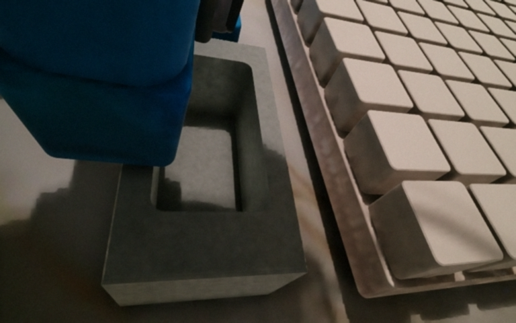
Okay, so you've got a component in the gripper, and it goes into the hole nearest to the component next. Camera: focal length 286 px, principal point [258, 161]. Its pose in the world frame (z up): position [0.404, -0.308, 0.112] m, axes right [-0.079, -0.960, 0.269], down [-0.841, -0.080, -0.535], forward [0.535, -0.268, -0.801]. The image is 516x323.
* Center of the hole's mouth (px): [211, 120]
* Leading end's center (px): [127, 63]
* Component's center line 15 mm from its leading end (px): [124, 27]
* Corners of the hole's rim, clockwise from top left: [165, 49], [251, 63], [272, 211], [149, 211]
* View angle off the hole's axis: 41°
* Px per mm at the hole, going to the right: 3.0
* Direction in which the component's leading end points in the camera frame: [-0.35, 0.32, 0.88]
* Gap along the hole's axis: 9.5 mm
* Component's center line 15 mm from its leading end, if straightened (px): [121, 17]
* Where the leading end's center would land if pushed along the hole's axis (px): [129, 86]
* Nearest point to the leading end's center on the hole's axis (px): [216, 100]
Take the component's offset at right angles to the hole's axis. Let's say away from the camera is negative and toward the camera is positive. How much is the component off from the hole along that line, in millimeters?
-11.8 mm
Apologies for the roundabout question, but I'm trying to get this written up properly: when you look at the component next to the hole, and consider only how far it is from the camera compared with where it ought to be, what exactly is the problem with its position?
It's too far from the camera
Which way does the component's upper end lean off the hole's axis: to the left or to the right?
Right
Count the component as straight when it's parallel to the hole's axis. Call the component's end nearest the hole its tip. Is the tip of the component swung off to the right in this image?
No.
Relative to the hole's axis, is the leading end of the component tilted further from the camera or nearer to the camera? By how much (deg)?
Further, 14°
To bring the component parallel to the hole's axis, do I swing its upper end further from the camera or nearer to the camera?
Further
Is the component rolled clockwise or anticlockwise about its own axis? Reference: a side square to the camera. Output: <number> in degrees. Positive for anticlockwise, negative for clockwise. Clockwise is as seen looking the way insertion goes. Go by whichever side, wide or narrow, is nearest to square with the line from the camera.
-10
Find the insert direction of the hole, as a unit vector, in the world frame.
[0.00, 0.00, -1.00]
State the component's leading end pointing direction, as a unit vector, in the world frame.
[0.23, 0.08, -0.97]
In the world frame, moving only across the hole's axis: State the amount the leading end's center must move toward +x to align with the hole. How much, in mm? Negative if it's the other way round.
-10.3
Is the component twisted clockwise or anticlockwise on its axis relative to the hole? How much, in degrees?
Clockwise, 1°
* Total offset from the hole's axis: 29.1 mm
